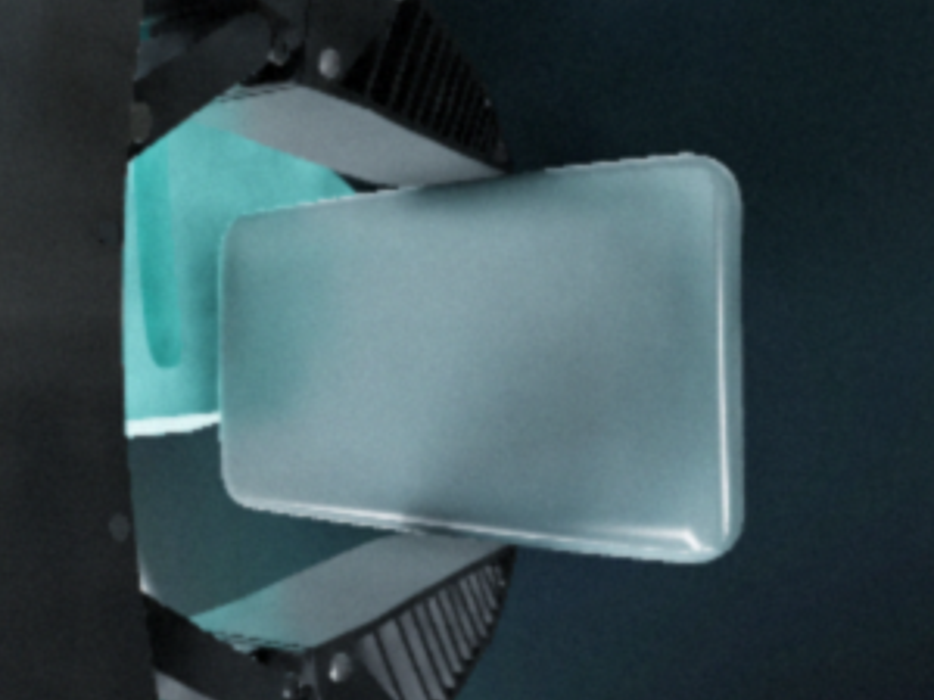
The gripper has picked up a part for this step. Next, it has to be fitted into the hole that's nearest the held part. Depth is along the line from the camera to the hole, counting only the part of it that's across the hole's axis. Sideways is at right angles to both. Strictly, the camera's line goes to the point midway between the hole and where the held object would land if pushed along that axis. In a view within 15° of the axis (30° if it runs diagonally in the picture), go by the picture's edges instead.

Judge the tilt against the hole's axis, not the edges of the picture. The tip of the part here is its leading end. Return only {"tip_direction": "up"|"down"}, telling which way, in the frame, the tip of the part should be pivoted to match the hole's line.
{"tip_direction": "down"}

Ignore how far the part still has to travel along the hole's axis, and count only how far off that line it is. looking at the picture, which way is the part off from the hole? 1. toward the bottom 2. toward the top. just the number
1

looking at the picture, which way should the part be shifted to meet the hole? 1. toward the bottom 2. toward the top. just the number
2
